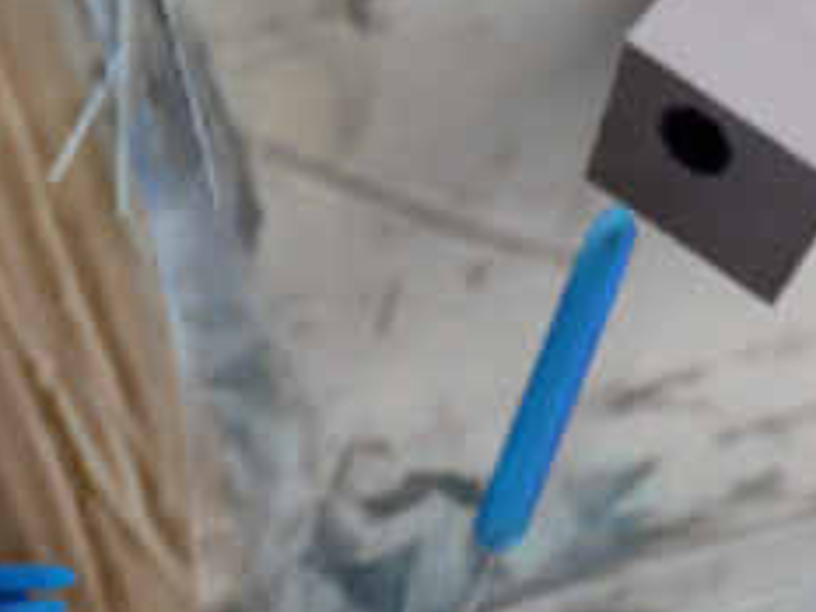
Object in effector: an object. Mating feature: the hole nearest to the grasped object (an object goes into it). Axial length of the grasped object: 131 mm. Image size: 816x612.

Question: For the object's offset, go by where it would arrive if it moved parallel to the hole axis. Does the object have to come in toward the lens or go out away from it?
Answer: in
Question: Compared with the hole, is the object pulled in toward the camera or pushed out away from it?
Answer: Pushed out
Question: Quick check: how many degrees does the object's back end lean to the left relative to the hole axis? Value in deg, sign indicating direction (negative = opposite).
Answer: -16
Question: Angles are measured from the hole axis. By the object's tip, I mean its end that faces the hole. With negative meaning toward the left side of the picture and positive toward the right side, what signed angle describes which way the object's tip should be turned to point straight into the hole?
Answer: +16°
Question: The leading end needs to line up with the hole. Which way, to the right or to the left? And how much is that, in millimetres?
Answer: 1.5 mm right
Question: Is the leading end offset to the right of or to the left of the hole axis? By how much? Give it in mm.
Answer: 1.5 mm left
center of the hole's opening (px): [695, 141]
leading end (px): [620, 212]
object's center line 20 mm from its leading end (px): [564, 359]
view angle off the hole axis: 53°
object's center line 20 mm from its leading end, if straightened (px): [522, 335]
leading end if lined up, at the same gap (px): [638, 212]
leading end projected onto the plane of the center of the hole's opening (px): [677, 142]
